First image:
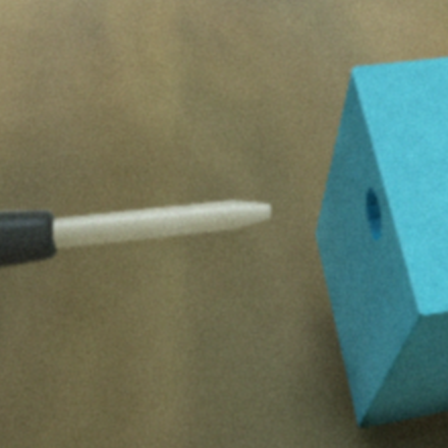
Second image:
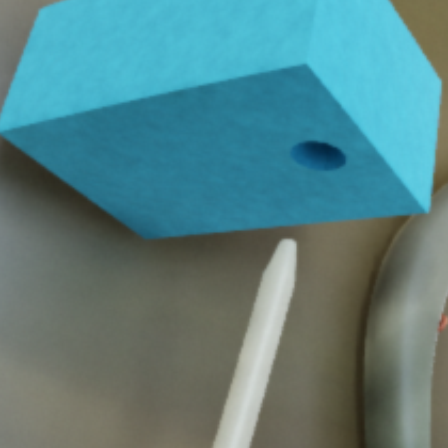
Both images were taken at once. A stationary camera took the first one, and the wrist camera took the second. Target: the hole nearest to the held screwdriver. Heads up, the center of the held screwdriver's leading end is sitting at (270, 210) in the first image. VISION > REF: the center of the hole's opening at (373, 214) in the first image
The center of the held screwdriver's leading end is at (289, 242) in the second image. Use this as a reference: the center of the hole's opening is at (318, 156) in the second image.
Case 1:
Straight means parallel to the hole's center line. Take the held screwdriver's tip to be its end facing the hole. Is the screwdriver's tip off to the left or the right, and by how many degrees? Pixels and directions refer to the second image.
The right, 5°
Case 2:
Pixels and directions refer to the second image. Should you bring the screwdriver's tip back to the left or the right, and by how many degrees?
The left, 5°
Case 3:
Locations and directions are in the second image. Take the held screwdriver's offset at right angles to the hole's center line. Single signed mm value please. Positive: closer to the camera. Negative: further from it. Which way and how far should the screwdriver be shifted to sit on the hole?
-2.7
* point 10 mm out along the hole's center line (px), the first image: (315, 222)
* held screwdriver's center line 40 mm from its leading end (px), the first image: (17, 237)
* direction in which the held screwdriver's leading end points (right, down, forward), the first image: [0.98, -0.09, 0.16]
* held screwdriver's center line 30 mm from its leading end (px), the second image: (234, 434)
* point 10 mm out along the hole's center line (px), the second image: (308, 211)
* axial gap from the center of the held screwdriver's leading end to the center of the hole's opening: 16.9 mm
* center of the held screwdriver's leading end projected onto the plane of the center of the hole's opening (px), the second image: (306, 145)
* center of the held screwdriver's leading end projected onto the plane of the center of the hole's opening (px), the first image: (368, 197)
